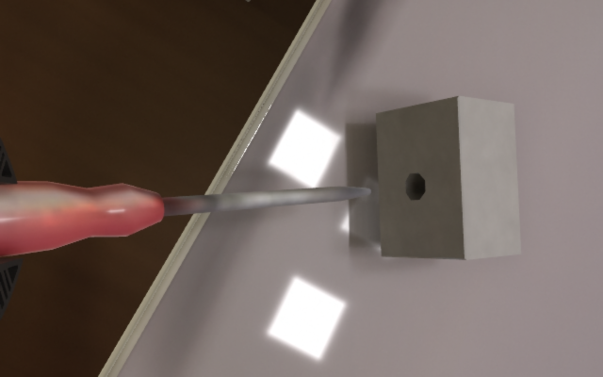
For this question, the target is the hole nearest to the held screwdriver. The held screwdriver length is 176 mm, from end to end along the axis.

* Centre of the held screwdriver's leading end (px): [369, 191]
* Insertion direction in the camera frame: [0.79, 0.00, 0.62]
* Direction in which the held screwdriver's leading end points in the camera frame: [0.77, -0.05, 0.63]
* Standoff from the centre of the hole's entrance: 25.0 mm
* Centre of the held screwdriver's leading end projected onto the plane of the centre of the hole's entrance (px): [410, 191]
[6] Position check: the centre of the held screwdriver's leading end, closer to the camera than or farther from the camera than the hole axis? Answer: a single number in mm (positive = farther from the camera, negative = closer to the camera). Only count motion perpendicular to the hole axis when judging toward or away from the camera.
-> +2.5
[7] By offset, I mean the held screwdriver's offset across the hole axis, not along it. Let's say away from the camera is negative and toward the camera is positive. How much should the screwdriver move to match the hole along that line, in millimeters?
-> +2.5 mm
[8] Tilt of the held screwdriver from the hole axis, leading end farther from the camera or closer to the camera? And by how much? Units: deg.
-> 1° farther
